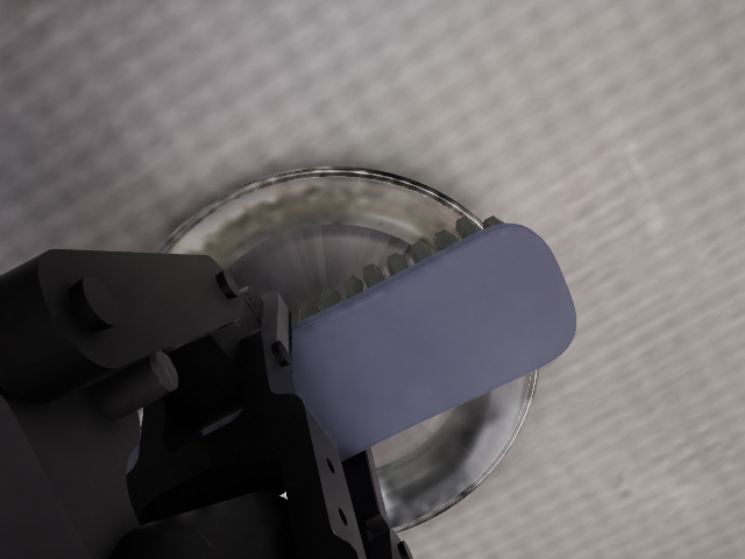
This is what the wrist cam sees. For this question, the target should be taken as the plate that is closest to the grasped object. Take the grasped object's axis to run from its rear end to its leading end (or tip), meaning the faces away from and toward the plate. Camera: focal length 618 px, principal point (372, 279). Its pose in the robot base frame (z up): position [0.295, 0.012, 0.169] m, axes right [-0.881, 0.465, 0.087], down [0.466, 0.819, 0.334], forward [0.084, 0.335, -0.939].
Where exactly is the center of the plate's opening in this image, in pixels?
(335, 376)

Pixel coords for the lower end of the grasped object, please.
(372, 319)

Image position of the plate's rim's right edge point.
(532, 349)

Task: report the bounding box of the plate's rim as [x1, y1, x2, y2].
[128, 178, 531, 538]

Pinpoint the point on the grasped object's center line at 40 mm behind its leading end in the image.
(387, 388)

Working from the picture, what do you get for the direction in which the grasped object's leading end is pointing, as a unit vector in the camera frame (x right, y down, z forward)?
[-0.09, -0.33, 0.94]

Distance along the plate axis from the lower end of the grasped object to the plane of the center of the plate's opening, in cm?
1.42 cm

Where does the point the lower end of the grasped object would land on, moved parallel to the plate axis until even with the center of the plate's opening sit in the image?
(368, 301)

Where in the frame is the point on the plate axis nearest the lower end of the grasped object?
(337, 399)

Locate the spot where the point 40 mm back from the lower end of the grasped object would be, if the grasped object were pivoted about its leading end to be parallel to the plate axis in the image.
(387, 388)

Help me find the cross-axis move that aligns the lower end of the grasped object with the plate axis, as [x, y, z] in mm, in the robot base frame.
[21.6, 17.9, 0.0]

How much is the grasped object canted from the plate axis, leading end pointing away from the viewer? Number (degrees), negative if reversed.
0.0

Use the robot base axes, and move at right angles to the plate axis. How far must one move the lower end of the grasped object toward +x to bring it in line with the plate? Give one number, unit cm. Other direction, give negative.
2.16

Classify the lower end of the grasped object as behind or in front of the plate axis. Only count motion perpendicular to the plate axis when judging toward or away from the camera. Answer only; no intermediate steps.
In front

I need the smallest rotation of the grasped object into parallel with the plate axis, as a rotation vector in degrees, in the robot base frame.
[0, 0, 0]

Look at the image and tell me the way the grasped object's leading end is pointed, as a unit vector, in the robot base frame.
[0.00, 0.00, -1.00]
